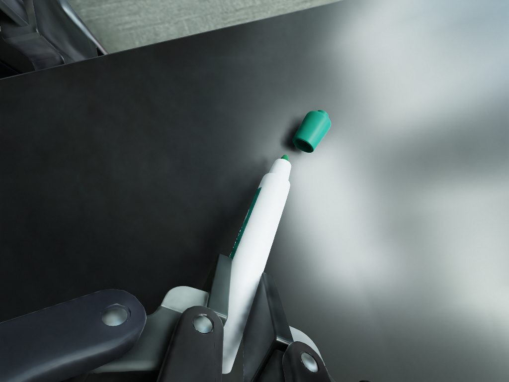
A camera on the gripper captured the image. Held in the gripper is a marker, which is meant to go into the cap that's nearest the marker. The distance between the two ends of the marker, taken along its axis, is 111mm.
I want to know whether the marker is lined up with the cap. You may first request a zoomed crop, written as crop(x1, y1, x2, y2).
crop(230, 80, 350, 200)
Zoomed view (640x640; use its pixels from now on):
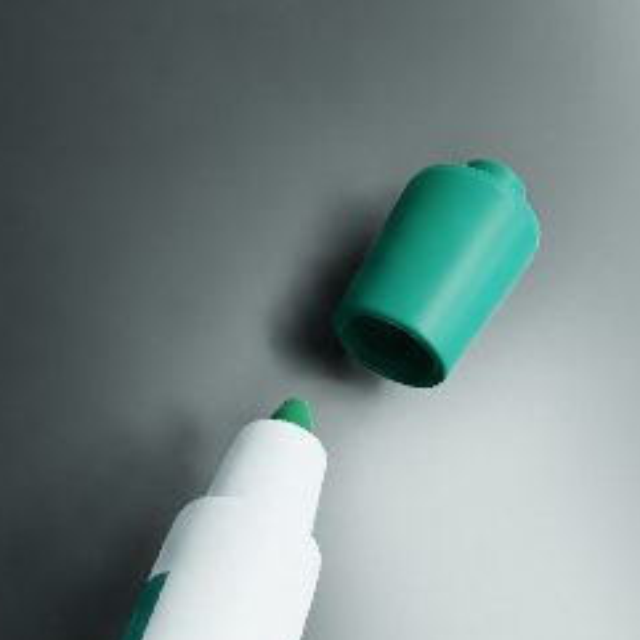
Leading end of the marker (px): [297, 406]
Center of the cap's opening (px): [387, 350]
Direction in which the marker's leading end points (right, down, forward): [0.34, -0.82, 0.46]
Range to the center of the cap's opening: 14.6 cm
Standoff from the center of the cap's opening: 15.5 mm
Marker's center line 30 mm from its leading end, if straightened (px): [160, 605]
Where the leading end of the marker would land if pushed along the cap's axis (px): [364, 308]
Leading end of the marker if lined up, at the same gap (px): [323, 444]
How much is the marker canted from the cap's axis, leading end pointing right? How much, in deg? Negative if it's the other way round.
-12
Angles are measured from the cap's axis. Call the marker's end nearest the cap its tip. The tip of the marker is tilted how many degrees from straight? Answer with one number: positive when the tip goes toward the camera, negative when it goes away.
-19°
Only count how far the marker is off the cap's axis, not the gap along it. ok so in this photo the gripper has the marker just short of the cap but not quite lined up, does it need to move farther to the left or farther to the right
farther to the right
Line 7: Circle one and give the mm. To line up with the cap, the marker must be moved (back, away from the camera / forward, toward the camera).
Back, away from the camera, 6.1 mm
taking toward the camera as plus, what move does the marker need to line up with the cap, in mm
-6.1 mm
